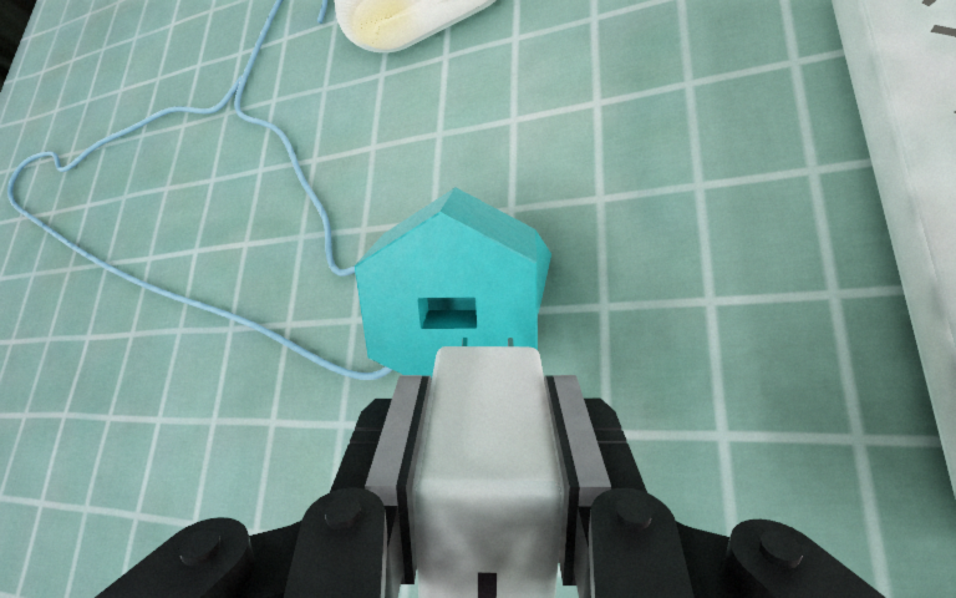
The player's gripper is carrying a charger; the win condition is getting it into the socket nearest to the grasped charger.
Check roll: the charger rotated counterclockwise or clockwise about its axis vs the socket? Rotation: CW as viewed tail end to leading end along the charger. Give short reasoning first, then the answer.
Across its leading end, its midline runs from [462, 346] to [512, 347]
Matched to the socket, that would run from [462, 347] to [512, 345]
So it's rolled about 3° clockwise
Final answer: clockwise

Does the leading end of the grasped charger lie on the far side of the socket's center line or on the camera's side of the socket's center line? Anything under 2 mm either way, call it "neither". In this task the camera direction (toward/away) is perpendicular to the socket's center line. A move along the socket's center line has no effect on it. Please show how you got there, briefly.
Leading end at [487, 346], socket at [447, 313]
Gap along the axis ≈ 23.9 mm
Pushed straight in, it lands at [492, 312]
Its miss has a component of 11.7 px towards the camera
Scale that way ≈ 2.79 px/mm
Offset = 11.7 / 2.79 = 4.2 mm
Final answer: camera's side

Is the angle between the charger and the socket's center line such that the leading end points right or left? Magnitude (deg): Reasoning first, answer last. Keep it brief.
Leading end at [487, 346]
50 mm back along its center line: [487, 468]
If it were straight, that would be at [470, 466]
The difference has a component of 17.5 px right
At about 5.11 px/mm, that's 17.5 / 5.11 = 3.4 mm
Its tail end leans asin(3.4 / 50) = 4° that way, so its leading end points left
Final answer: left, 4°

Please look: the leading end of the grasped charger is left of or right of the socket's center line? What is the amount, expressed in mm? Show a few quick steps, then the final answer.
Leading end at [487, 346], socket at [447, 313]
Gap along the axis ≈ 23.9 mm
Pushed straight in, it lands at [492, 312]
Its miss has a component of 43.7 px right
Scale that way ≈ 3.08 px/mm
Offset = 43.7 / 3.08 = 14.2 mm
Final answer: right, 14.2 mm

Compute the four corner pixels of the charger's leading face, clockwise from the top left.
[462, 336], [513, 337], [512, 357], [462, 356]

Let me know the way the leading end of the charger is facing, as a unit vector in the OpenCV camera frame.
[0.02, -0.39, 0.92]

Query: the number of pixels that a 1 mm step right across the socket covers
3.1

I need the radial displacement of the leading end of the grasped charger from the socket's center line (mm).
14.8 mm
